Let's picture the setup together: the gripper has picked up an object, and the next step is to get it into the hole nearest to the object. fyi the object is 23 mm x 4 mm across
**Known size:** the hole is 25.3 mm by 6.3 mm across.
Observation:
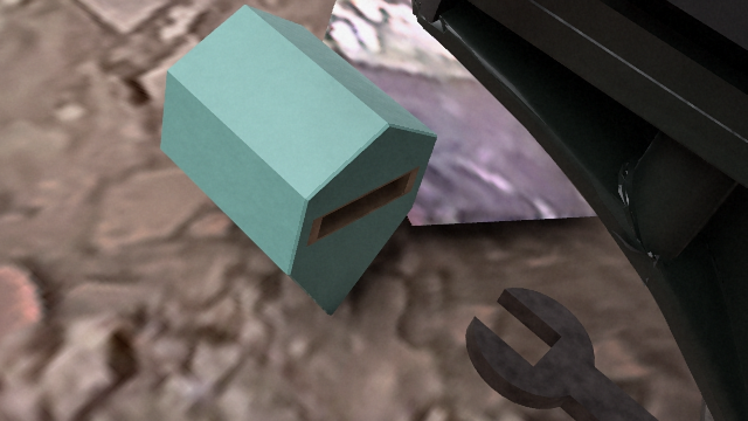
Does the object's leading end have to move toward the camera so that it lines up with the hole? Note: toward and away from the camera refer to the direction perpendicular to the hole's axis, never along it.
no

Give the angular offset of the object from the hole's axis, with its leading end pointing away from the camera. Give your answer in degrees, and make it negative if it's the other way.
-7

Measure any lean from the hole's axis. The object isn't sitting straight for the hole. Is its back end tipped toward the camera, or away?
Away

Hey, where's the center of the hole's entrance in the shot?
(365, 204)

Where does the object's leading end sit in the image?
(485, 308)

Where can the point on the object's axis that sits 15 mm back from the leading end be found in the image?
(550, 363)

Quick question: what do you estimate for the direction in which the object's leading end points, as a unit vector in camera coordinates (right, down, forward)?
[-0.73, -0.62, 0.29]

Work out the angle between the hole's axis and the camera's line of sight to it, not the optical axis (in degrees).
65

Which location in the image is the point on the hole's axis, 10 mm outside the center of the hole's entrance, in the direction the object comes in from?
(399, 235)

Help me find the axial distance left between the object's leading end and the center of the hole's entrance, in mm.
34.4

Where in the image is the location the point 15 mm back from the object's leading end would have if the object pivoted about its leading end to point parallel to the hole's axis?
(548, 364)

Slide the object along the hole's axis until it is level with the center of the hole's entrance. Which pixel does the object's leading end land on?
(358, 194)
